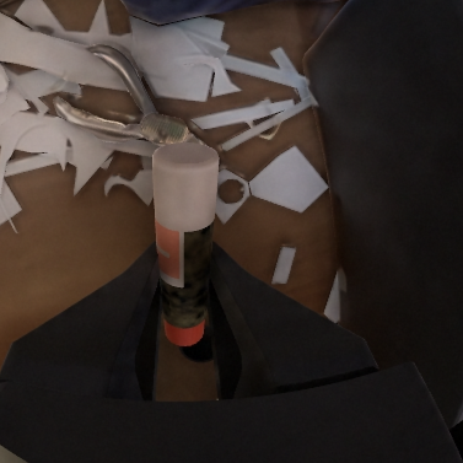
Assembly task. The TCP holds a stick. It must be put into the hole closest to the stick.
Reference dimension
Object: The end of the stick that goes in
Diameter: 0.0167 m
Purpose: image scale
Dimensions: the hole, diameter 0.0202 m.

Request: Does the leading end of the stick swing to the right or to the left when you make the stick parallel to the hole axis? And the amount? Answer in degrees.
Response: 0.2 degrees left
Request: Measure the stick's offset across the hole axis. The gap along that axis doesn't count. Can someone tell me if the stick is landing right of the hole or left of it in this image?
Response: It's landing left of it.
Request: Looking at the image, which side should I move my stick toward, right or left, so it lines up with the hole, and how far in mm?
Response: Right, 7.9 mm
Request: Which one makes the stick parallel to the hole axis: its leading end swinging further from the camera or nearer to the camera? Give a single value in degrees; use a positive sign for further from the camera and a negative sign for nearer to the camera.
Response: 3.8
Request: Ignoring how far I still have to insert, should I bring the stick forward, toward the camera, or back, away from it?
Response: I should bring it back.
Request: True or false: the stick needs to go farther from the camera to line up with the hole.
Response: True
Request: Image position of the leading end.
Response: (184, 331)
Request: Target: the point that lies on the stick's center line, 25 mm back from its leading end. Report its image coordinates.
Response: (184, 294)
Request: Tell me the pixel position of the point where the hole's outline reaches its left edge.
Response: (180, 342)
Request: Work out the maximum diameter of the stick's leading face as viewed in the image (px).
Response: 39
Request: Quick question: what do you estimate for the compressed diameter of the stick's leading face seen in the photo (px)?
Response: 31
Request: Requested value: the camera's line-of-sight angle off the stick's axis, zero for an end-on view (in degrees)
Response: 34.1
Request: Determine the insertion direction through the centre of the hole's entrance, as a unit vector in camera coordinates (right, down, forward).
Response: [-0.03, 0.84, 0.54]
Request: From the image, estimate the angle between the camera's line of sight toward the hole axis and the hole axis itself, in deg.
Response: 28.2
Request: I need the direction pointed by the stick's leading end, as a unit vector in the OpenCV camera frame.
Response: [-0.03, 0.88, 0.48]
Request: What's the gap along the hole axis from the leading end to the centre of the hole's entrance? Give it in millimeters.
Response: 21.8 mm
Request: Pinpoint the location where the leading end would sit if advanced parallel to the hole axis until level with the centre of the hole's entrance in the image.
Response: (184, 352)
